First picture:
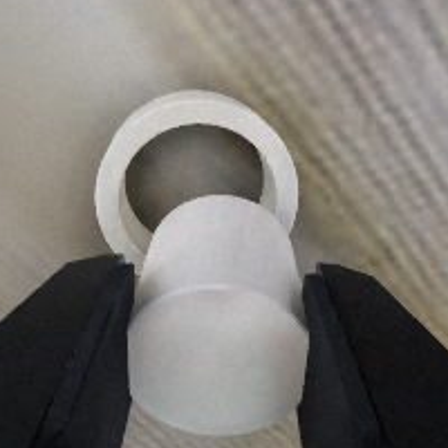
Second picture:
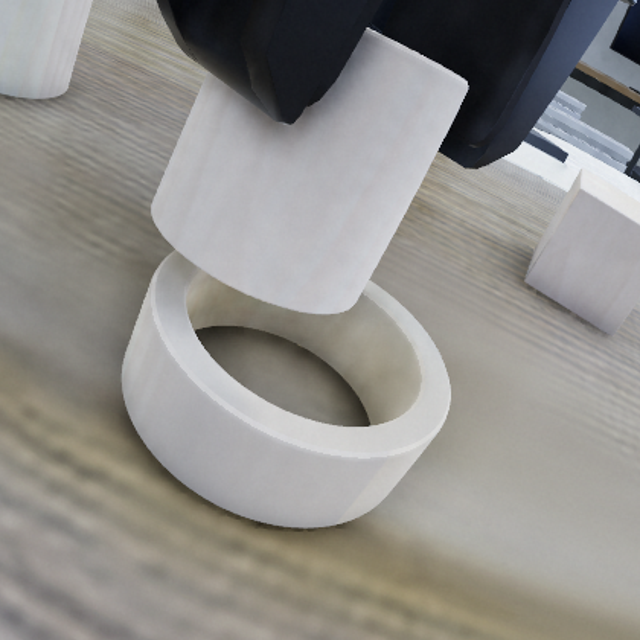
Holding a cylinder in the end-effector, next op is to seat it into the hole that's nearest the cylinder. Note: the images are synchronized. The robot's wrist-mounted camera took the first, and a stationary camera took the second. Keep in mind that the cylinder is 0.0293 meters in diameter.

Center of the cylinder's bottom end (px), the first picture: [220, 260]
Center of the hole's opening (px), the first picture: [199, 204]
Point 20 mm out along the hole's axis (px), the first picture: [207, 245]
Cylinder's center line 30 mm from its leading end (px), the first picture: [216, 365]
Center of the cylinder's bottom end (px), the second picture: [256, 248]
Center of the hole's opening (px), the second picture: [310, 327]
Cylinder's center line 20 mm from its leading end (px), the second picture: [323, 109]
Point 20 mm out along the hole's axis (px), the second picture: [379, 194]
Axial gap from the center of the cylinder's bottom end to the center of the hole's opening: 4.8 mm
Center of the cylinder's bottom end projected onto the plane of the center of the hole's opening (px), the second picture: [243, 277]
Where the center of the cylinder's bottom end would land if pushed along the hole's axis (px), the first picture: [218, 250]

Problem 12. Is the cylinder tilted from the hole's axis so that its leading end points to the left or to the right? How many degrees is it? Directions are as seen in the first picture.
Right, 8.0°

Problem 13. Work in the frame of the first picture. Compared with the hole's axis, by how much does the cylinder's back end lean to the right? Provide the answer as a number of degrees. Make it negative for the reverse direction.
-8.0

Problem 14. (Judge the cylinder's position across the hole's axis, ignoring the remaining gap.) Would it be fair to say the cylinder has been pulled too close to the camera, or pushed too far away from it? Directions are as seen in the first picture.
pushed

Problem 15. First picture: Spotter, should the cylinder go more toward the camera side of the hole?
Yes

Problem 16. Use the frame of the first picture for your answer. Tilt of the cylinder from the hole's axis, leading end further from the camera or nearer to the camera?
Nearer

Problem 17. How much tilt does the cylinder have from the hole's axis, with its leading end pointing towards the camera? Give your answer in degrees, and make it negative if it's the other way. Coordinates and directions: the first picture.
2.7

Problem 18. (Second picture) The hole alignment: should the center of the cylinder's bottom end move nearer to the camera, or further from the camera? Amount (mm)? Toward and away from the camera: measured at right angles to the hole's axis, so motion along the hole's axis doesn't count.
Nearer, 3.8 mm

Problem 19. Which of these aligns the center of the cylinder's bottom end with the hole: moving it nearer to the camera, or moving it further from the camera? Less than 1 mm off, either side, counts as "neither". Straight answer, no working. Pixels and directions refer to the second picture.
Nearer

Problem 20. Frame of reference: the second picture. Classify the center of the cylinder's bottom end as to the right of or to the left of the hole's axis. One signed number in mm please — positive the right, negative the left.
-10.7

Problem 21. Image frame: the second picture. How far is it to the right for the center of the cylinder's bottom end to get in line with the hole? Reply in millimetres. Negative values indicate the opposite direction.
10.7
